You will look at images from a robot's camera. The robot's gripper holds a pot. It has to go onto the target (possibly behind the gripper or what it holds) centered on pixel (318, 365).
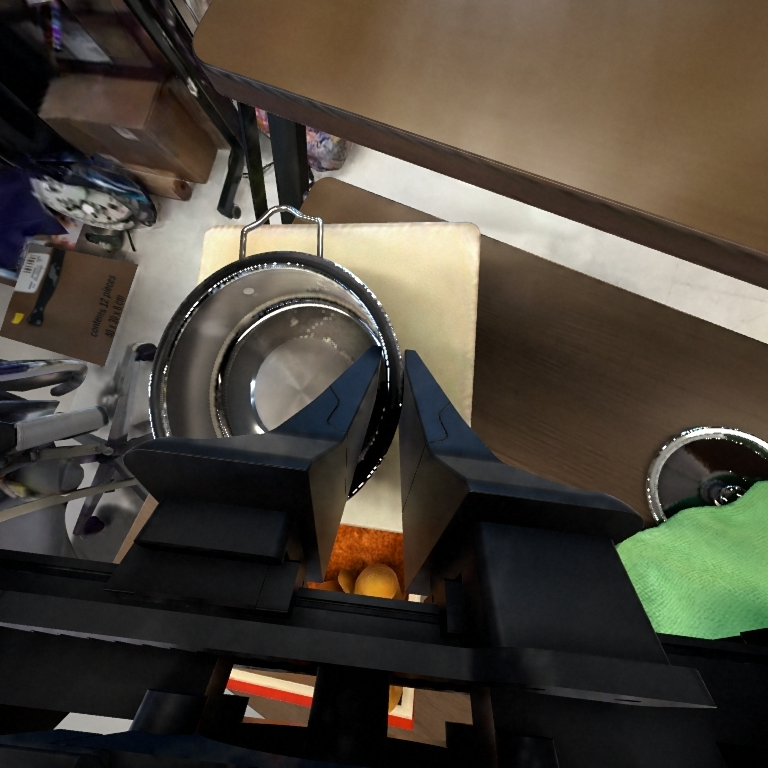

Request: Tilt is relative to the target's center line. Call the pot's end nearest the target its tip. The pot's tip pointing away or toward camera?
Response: toward

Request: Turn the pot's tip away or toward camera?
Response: away
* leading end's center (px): (303, 390)
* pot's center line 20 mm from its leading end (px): (279, 386)
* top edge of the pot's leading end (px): (329, 302)
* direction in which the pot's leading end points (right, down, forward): [0.19, 0.10, 0.98]
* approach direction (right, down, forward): [0.14, 0.09, 0.99]
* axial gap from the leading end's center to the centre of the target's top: 9.6 mm
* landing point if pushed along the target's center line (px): (311, 391)
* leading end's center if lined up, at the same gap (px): (311, 362)
